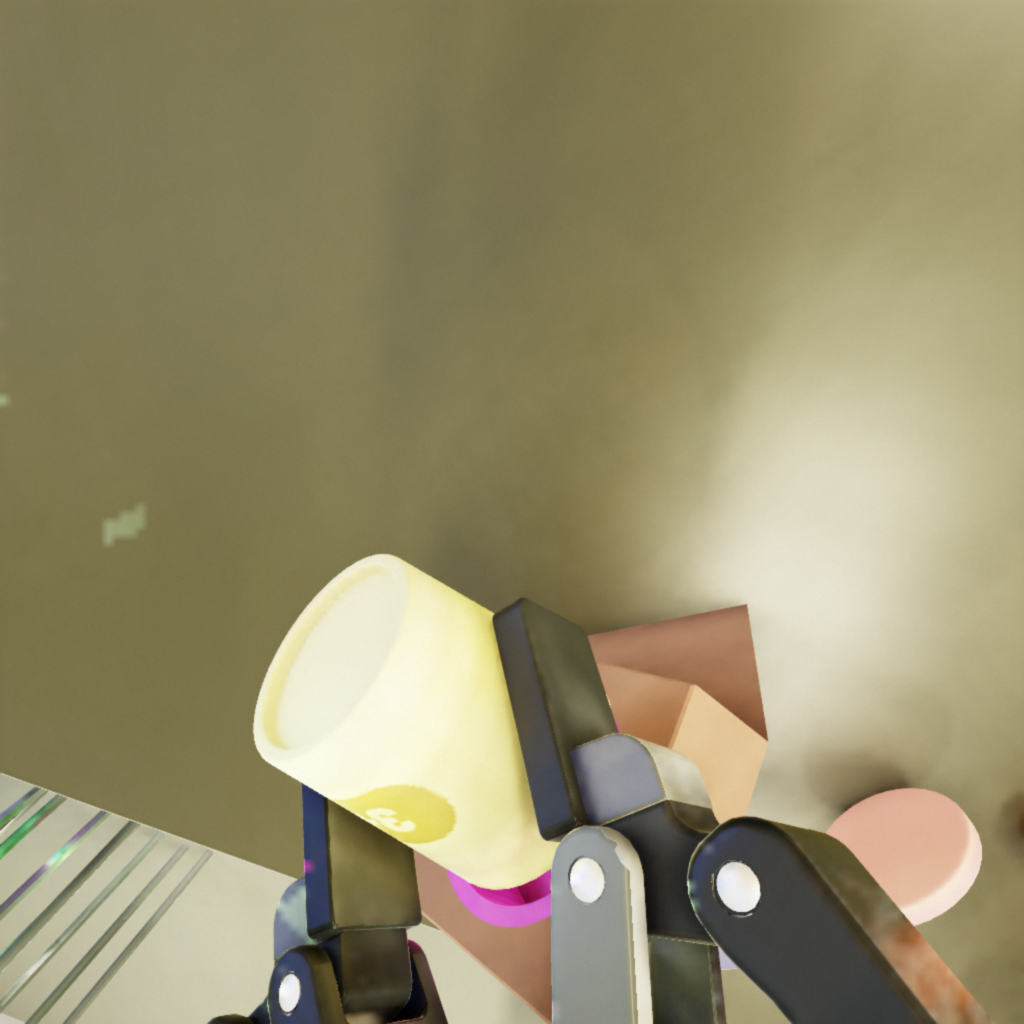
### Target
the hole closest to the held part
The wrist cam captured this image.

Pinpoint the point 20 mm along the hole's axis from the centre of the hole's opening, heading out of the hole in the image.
[470, 762]
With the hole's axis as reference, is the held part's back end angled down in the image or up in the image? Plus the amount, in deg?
Up, 1.4 deg
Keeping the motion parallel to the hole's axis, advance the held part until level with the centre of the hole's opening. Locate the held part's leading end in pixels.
[601, 807]
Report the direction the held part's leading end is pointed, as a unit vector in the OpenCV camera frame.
[0.65, 0.56, 0.51]
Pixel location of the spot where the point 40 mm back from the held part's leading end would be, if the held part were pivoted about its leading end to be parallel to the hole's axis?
[365, 678]
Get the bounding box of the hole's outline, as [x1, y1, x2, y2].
[453, 694, 610, 905]
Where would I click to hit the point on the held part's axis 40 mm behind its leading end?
[368, 673]
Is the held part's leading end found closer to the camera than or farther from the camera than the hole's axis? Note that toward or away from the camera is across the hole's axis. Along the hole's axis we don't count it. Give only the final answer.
Closer
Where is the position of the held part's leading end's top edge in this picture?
[568, 657]
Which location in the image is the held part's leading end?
[517, 761]
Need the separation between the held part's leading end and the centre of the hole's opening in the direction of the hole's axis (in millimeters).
28 mm
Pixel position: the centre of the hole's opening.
[526, 791]
